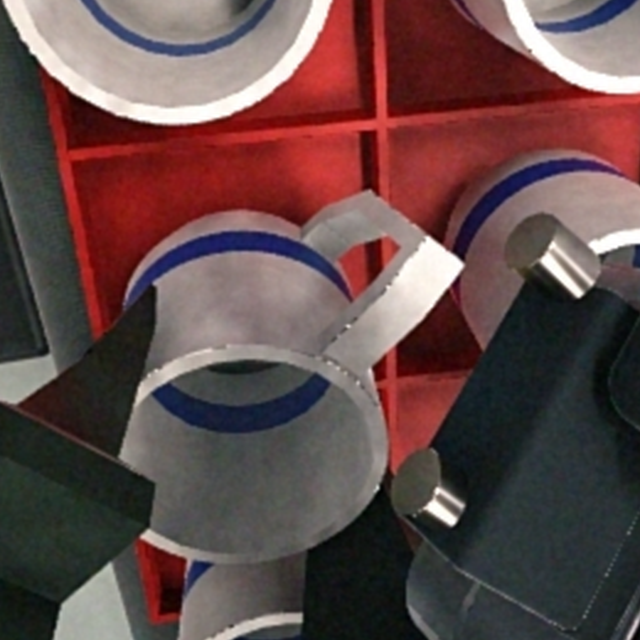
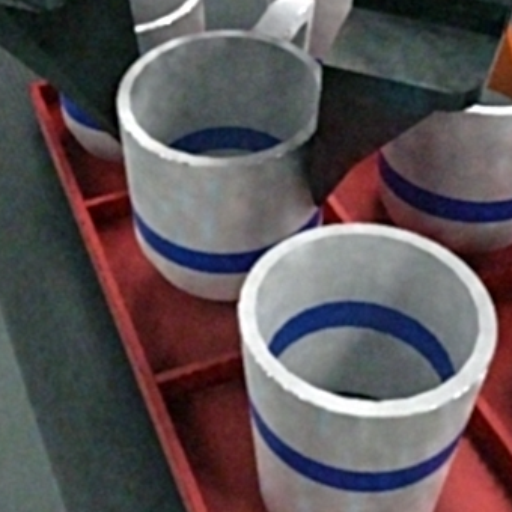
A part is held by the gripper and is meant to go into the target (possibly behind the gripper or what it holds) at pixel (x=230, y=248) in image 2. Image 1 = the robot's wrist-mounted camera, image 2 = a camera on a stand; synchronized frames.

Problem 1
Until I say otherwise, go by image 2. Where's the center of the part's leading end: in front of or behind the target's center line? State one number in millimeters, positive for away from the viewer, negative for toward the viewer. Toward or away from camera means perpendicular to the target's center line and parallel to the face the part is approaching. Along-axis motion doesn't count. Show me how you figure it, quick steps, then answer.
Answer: Image 2: leading end at [228, 238], target at [230, 248]
Image 1: leading end at [239, 292], target at [241, 279]
Let g be the gap along the axis, d the offset away from image 2's camera, and s the offset to the right in image 2
s ≈ -0.5 mm
In image 2 it looks 3.1 mm out along the axis: 0.71 g + 0.71 d = 3.1
In image 1 it looks 3.3 mm out along the axis: 0.48 g - 0.84 d + 0.26 s = 3.3
Solving: g = 5.4 mm, d = -1.0 mm
=> -1.0
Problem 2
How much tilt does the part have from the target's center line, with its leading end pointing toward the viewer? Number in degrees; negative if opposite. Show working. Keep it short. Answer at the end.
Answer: If it were straight, the part would be seen about 46° from end-on
It's seen about 41° from end-on
Its rear end leans 46 - 41 = 5° toward the viewer, so its leading end points away from the viewer
=> -5
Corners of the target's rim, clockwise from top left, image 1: [69, 160], [377, 128], [387, 380], [119, 414]
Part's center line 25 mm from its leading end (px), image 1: [241, 354]
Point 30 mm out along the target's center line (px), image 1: [245, 343]
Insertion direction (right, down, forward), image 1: [-0.11, -0.36, 0.92]
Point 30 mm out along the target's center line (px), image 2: [227, 175]
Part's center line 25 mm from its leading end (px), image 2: [226, 181]
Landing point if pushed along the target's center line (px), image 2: [228, 250]
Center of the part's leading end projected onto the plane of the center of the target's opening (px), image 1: [238, 282]
